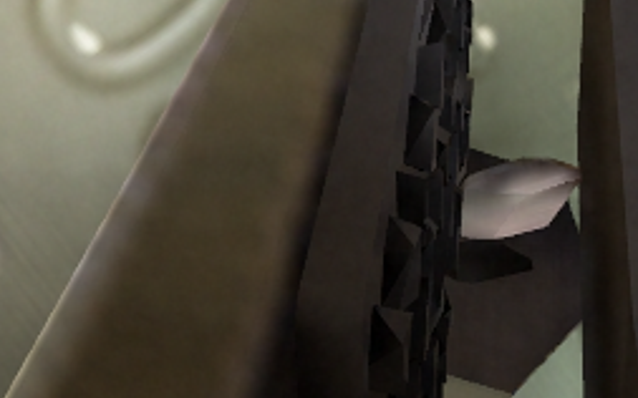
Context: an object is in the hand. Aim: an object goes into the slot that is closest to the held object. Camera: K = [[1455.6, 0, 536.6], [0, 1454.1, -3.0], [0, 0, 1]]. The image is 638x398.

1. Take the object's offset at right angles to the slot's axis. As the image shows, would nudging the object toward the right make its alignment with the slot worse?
Yes

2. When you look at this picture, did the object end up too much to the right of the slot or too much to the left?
right

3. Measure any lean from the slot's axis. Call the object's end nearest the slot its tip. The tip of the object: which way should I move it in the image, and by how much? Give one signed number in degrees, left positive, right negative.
6°

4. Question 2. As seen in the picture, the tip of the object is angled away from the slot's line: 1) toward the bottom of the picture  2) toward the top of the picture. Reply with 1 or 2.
2

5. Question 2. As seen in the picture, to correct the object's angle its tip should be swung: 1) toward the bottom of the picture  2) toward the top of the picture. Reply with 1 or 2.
1

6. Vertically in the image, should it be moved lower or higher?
Lower

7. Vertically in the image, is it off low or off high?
High
